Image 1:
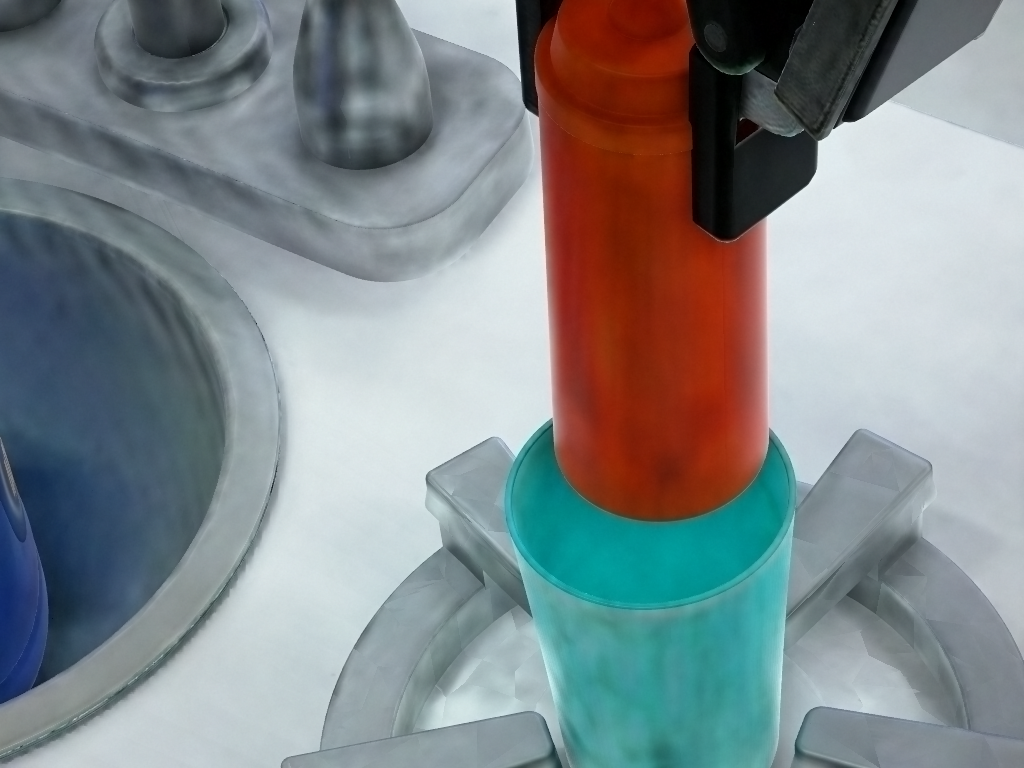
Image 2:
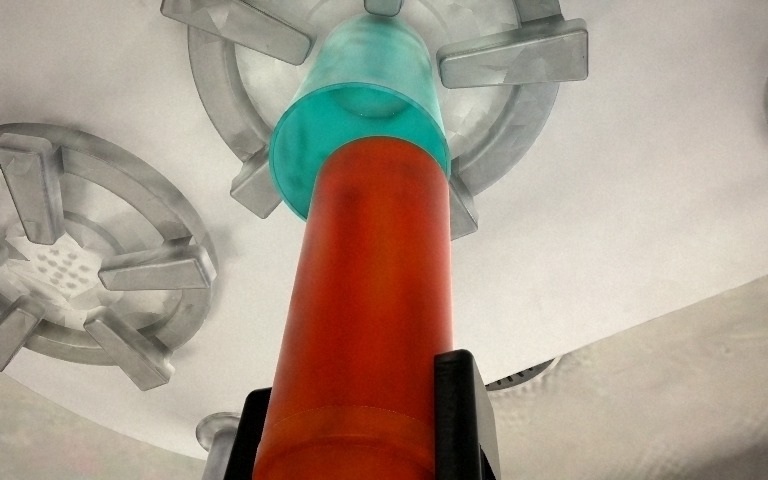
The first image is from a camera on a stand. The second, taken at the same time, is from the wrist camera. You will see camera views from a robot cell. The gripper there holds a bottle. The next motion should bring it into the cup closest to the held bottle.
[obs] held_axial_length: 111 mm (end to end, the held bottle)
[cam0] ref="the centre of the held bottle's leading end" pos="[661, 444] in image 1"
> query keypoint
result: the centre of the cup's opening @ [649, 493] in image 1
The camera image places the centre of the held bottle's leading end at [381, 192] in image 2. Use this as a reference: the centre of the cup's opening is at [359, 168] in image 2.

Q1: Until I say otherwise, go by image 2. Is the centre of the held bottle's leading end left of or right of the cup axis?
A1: Right
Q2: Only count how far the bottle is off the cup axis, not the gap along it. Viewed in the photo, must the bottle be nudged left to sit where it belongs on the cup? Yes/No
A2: Yes
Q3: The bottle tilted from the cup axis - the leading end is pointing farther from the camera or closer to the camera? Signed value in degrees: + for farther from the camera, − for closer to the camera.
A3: -1
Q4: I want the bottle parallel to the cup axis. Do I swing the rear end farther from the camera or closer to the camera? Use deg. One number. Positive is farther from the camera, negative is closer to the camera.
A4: -1
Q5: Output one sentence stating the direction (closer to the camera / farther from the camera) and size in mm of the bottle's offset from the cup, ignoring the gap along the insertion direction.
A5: The bottle is 4.4 mm farther from the camera.
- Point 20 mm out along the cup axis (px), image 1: [643, 413]
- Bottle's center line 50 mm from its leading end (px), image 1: [650, 233]
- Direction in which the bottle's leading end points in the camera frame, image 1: [0.07, 0.67, 0.74]
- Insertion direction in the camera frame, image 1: [0.08, 0.67, 0.74]
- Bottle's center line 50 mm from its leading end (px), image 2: [367, 326]
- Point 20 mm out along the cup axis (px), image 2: [352, 211]
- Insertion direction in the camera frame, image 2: [0.05, -0.61, 0.79]
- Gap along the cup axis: 3.3 mm
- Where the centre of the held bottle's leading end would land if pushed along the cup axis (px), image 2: [382, 185]
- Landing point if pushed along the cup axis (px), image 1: [662, 457]
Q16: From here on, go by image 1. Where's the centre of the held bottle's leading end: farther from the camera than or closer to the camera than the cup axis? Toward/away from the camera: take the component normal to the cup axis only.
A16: Farther
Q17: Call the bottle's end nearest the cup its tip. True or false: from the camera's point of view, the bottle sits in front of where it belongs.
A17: False
